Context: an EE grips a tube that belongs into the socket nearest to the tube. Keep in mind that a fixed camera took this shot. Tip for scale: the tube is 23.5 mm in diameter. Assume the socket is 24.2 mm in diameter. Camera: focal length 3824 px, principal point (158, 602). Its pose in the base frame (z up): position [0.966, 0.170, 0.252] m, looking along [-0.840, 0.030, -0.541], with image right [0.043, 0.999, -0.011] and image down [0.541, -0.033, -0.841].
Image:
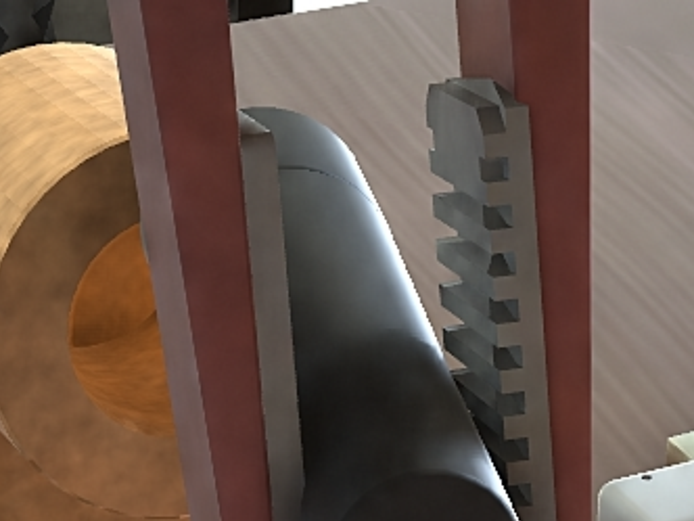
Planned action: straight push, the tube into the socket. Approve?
No. Swing the tube's tail end 7.7 deg right and 7.4 deg up in the image, pivoting on its leading end. Move the tube 0.005 m left and 0.014 m down in the image. Then push it straight in.

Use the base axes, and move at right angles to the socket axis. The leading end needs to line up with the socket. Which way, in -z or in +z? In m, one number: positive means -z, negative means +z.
0.013

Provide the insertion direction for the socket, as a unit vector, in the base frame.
[-0.94, -0.25, -0.23]

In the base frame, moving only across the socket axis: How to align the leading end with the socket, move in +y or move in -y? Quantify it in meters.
-y, 0.005 m

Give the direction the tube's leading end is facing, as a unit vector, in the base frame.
[-0.99, -0.11, -0.11]
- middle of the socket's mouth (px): (179, 325)
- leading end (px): (253, 214)
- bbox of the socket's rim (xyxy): [68, 212, 288, 437]
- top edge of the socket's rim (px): (179, 212)
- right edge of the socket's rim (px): (289, 317)
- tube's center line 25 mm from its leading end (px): (297, 304)
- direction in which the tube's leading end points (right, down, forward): [-0.15, -0.43, 0.89]
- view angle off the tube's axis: 22.6 deg
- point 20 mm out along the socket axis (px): (237, 373)
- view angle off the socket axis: 22.0 deg
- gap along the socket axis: 0.009 m
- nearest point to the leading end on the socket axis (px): (205, 347)
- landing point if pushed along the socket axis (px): (226, 195)
